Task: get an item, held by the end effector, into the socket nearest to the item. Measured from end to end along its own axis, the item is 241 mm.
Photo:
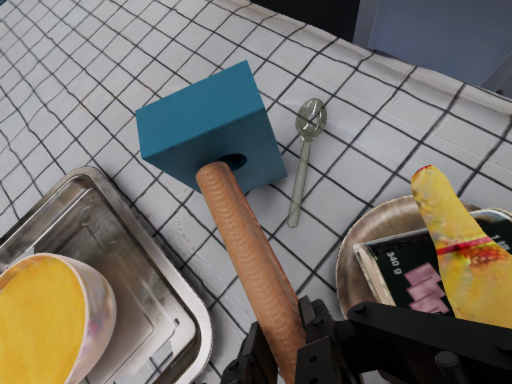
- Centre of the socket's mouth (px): (229,163)
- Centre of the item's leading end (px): (211,170)
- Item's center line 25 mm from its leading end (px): (225,199)
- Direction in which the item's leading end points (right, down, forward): [-0.44, -0.84, 0.32]
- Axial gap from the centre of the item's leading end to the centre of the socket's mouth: 2 mm
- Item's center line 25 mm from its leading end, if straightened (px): (219,201)
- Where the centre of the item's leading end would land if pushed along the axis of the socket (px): (210,168)
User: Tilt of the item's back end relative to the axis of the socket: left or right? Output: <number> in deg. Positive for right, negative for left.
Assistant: 10
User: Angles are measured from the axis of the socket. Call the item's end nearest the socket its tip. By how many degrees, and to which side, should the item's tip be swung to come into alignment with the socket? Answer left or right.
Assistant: 10 degrees, right
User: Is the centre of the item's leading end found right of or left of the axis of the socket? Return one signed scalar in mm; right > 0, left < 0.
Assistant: -14
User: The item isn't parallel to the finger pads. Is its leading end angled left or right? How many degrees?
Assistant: 0°
